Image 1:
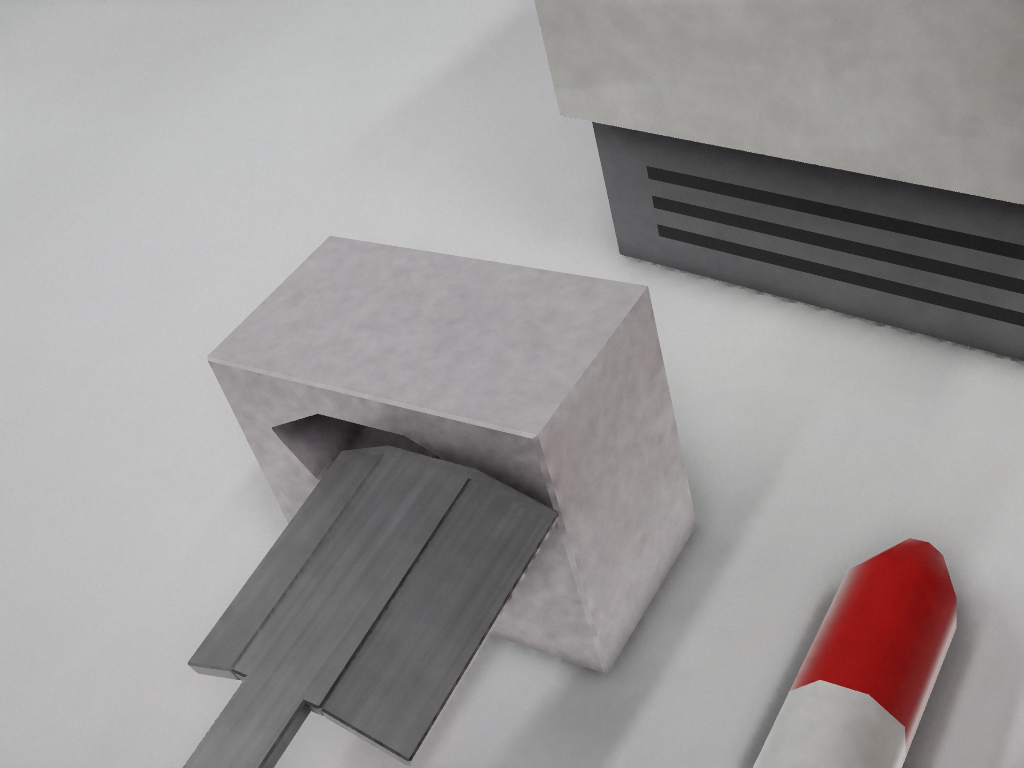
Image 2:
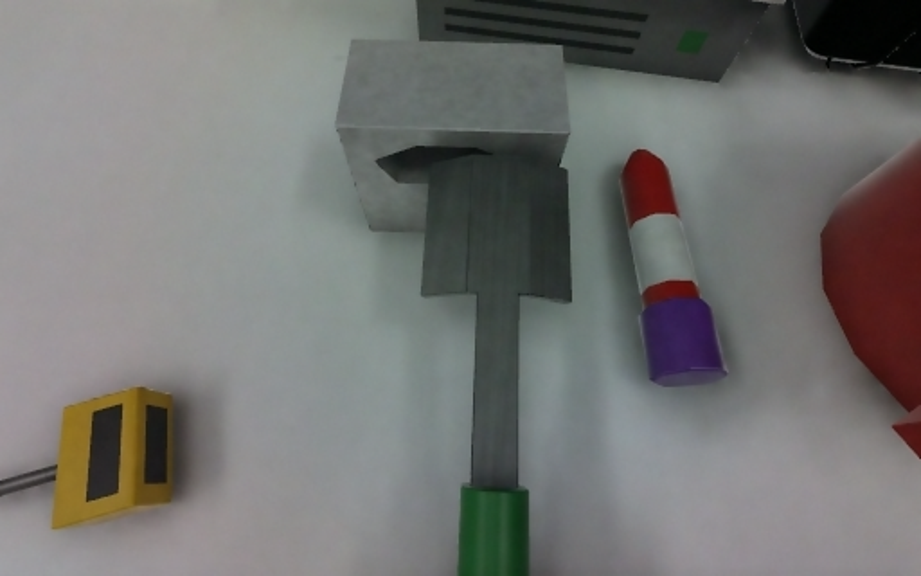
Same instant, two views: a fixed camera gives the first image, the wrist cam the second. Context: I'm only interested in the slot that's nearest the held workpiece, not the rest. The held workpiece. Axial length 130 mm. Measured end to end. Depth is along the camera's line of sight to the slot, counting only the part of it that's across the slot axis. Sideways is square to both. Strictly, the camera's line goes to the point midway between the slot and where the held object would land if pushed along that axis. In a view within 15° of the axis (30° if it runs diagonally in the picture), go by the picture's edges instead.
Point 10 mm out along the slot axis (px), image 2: (445, 196)
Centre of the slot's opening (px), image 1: (376, 463)
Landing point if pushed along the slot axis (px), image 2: (498, 165)
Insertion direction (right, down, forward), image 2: [0.03, -0.91, 0.41]
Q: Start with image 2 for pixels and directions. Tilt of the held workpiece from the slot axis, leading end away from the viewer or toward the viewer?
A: Toward
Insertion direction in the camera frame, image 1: [0.50, -0.64, 0.58]
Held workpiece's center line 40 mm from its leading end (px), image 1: (286, 729)
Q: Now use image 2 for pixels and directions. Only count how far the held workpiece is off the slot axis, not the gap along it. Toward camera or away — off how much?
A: 0.8 mm toward the camera.
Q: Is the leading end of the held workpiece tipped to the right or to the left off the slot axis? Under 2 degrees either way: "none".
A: none
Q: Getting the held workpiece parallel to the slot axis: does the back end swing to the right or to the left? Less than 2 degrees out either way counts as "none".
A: none
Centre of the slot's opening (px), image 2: (447, 166)
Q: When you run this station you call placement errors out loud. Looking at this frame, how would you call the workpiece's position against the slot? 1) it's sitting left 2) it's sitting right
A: 2
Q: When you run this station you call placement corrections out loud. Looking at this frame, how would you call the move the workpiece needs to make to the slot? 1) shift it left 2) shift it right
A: 1
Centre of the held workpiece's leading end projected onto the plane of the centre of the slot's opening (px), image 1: (453, 479)
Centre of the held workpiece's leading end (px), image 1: (448, 485)
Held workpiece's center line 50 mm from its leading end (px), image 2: (494, 348)
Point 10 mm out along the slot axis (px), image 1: (336, 511)
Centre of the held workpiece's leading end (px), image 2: (498, 169)
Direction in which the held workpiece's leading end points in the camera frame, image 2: [0.04, -0.95, 0.30]
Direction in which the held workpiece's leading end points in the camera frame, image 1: [0.48, -0.72, 0.49]
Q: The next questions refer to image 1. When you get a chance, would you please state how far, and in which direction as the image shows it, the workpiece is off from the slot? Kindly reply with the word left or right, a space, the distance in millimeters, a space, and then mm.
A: right 10.1 mm
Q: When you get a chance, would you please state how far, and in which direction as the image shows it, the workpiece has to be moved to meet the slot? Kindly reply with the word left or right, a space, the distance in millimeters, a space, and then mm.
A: left 10.1 mm
